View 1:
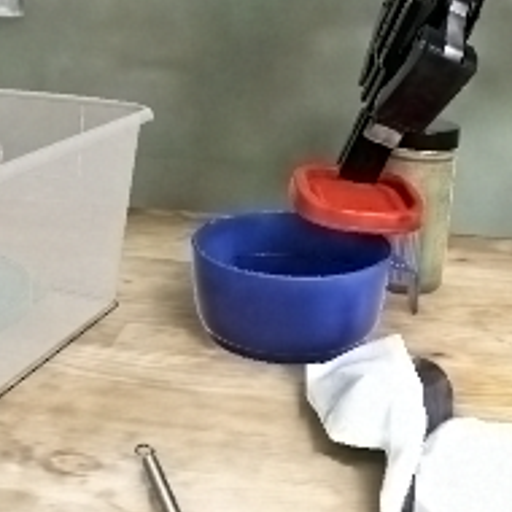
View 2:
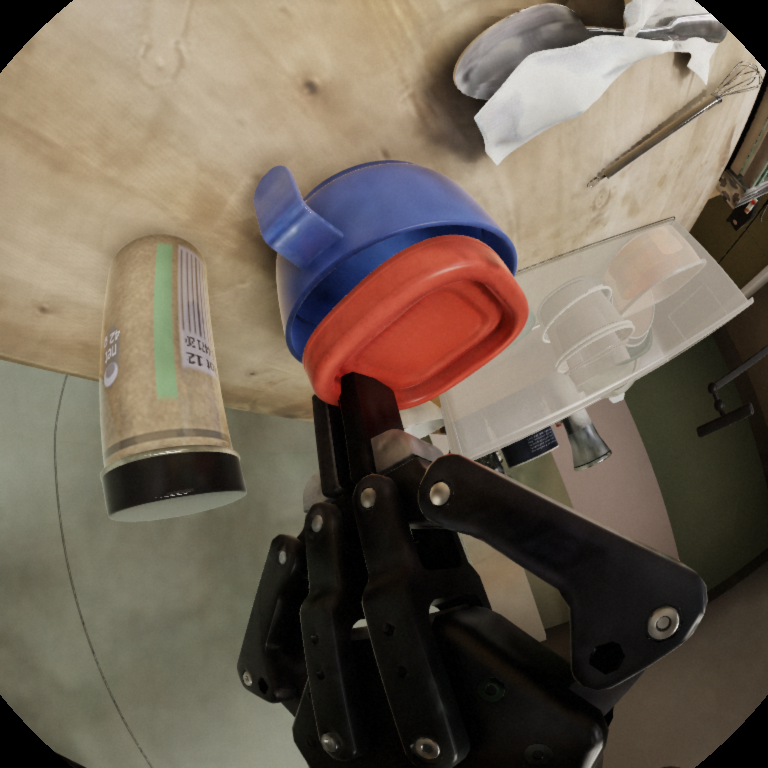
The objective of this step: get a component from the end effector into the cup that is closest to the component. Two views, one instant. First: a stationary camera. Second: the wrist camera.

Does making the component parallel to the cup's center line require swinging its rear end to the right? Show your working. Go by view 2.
Leading end at [418, 334]
10 mm back along its center line: [431, 359]
If it were straight, that would be at [430, 361]
The difference has a component of 2.1 px to the right
At about 3.21 px/mm, that's 2.1 / 3.21 = 0.7 mm
Its rear end leans asin(0.7 / 10) = 4° that way, so its leading end points to the left
So: no
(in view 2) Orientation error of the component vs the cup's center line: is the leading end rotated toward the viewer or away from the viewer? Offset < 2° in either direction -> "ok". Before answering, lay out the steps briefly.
Leading end at [418, 334]
10 mm back along its center line: [431, 359]
If it were straight, that would be at [430, 361]
The difference has a component of 1.2 px toward the viewer
At about 1.04 px/mm, that's 1.2 / 1.04 = 1.2 mm
Its rear end leans asin(1.2 / 10) = 7° that way, so its leading end points away from the viewer
So: away
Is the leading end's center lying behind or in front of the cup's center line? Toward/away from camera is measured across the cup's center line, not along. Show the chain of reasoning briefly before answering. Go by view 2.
View 2: leading end at [418, 334], cup at [409, 314]
View 1: leading end at [352, 204], cup at [291, 240]
Let g be the gap along the axis, d the offset away from view 2's camera, and s the offset to the right in view 2
s ≈ -0.1 mm
In view 2 it looks 7.3 mm out along the axis: 0.89 g + 0.46 d = 7.3
In view 1 it looks 30.3 mm across the axis (right is positive): -0.97 d - 0.24 s = 30.3
Solving: g = 24.3 mm, d = -31.2 mm
So: in front
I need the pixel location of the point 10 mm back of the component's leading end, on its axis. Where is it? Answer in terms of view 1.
[355, 186]
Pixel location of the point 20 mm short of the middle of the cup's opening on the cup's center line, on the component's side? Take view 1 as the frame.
[293, 205]
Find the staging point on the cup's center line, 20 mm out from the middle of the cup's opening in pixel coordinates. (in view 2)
[426, 353]
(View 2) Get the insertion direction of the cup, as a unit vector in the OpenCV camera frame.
[-0.34, -0.89, 0.31]
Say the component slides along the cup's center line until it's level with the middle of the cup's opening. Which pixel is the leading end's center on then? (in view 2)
[391, 277]
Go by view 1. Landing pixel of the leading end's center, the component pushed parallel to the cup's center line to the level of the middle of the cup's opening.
[349, 248]
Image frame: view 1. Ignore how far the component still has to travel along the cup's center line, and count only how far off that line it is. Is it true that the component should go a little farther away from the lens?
Yes
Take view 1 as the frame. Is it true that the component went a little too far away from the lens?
No
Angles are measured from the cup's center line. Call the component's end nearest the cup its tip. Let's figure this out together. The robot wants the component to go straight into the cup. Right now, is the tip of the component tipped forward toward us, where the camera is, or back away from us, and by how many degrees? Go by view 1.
Back away from us, 5 degrees.
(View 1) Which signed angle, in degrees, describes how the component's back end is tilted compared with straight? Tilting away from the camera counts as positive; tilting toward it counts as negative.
-5°
